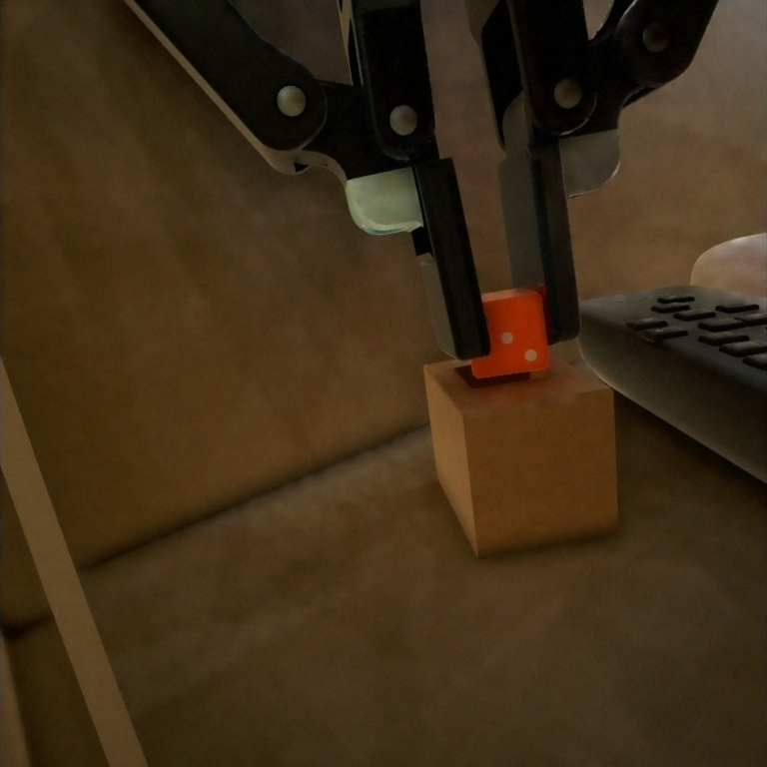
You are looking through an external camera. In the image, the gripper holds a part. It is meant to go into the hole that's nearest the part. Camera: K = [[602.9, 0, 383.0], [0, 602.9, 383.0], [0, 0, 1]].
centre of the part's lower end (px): [509, 366]
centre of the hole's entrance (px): [501, 371]
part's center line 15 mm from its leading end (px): [499, 296]
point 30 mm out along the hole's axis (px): [488, 227]
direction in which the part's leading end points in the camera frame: [0.18, 0.96, 0.23]
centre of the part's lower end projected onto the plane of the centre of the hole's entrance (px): [509, 371]

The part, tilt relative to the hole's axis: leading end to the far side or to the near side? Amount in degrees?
near side, 2.2°

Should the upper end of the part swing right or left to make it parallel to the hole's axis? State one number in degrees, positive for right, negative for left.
+2.6

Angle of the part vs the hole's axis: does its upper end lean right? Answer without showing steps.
no

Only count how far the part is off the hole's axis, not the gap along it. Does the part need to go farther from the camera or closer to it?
Farther from the camera, by 1.1 mm.

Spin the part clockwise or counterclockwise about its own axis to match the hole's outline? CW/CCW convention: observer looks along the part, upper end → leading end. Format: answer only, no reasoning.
counterclockwise

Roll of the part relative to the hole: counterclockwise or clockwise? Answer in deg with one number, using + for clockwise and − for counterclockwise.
+14.2

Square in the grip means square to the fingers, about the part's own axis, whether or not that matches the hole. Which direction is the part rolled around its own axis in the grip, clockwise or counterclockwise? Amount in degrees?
clockwise, 13.0°
